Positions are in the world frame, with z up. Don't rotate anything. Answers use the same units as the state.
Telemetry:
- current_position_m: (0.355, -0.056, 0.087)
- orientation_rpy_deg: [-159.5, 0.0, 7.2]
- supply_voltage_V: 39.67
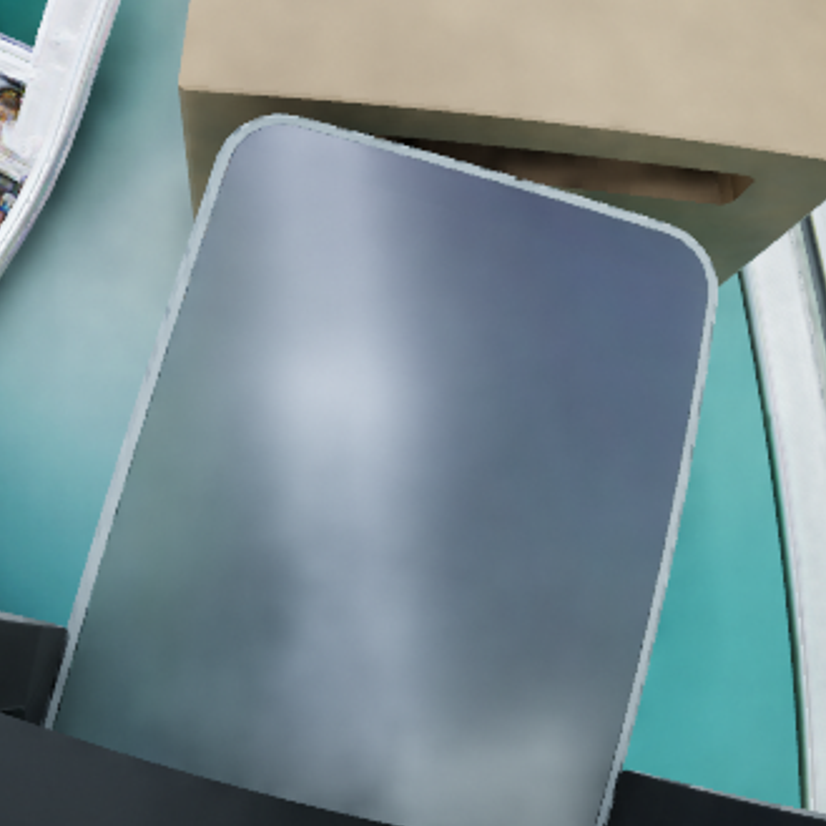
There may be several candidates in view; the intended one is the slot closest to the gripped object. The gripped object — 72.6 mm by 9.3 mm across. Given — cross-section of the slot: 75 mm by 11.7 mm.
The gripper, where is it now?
(0.355, -0.056, 0.087)
